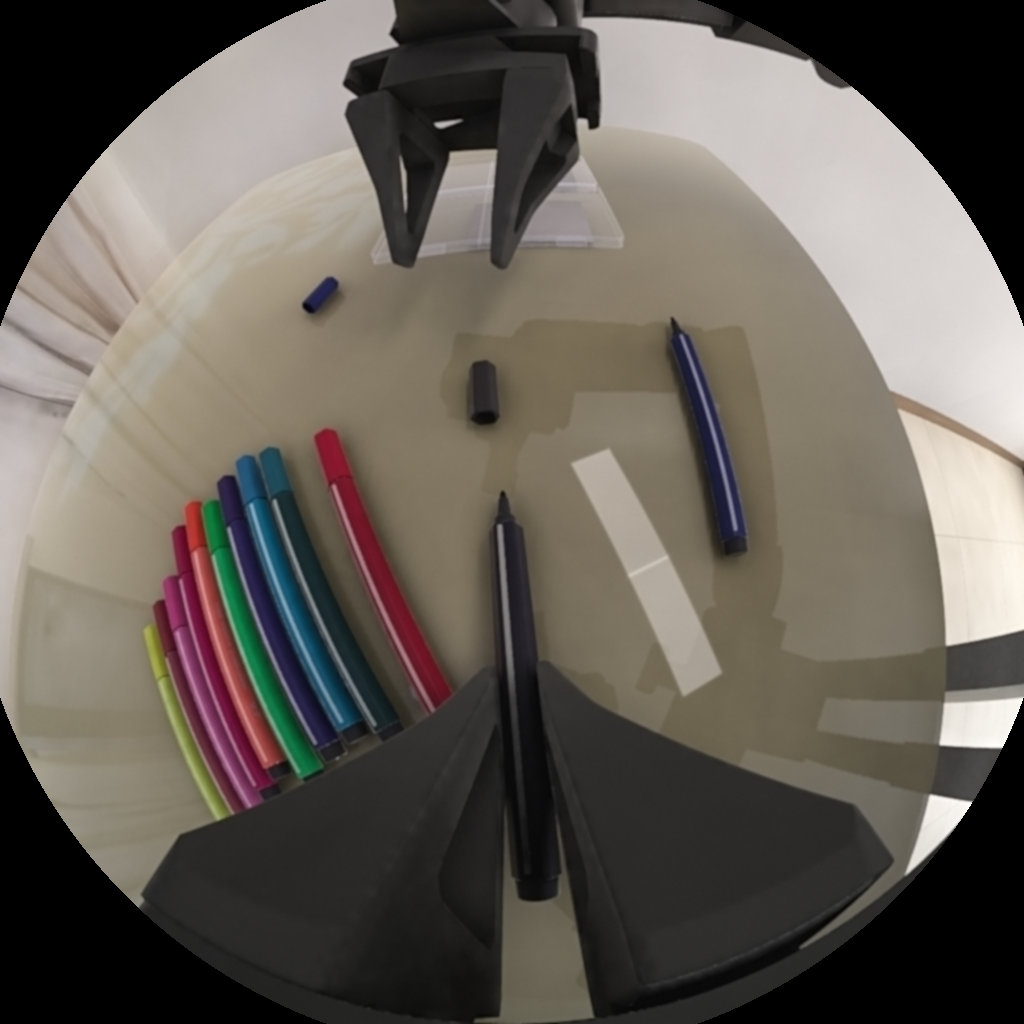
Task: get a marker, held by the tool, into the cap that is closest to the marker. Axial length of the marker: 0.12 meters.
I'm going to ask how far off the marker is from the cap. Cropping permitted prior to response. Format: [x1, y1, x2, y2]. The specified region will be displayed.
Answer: [350, 350, 620, 620]
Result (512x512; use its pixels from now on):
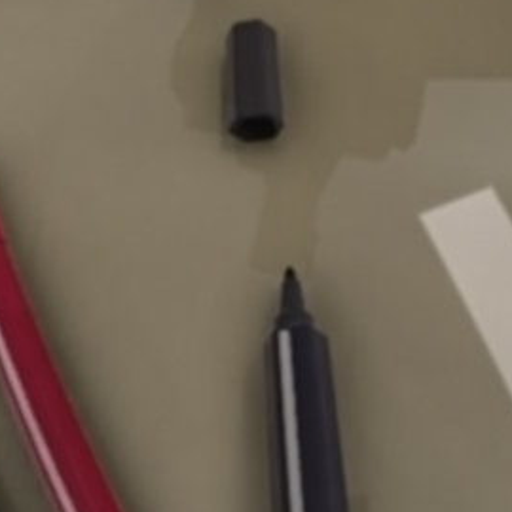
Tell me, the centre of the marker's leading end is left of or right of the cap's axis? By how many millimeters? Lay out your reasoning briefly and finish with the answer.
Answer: Leading end at [289, 266], cap at [256, 128]
Gap along the axis ≈ 31.0 mm
Pushed straight in, it lands at [277, 125]
Its miss has a component of 21.0 px right
Scale that way ≈ 4.99 px/mm
Offset = 21.0 / 4.99 = 4.2 mm
Final answer: Right, 4.2 mm
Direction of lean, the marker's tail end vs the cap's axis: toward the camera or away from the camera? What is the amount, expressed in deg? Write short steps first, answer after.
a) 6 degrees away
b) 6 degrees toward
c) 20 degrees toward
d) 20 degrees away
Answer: If it were straight, the marker would be seen about 66° from end-on
It's seen about 46° from end-on
Its tail end leans 66 - 46 = 20° toward the camera, so its leading end points away from the camera
Final answer: c
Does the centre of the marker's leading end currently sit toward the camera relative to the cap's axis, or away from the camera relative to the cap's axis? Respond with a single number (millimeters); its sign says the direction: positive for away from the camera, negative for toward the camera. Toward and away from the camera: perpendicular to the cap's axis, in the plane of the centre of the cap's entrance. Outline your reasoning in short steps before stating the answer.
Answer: Leading end at [289, 266], cap at [256, 128]
Gap along the axis ≈ 31.0 mm
Pushed straight in, it lands at [277, 125]
Its miss has a component of 1.4 px toward the camera
Scale that way ≈ 2.86 px/mm
Offset = 1.4 / 2.86 = 0.5 mm
Final answer: -0.5
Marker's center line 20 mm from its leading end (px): [296, 354]
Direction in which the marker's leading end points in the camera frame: [-0.08, -0.75, 0.66]
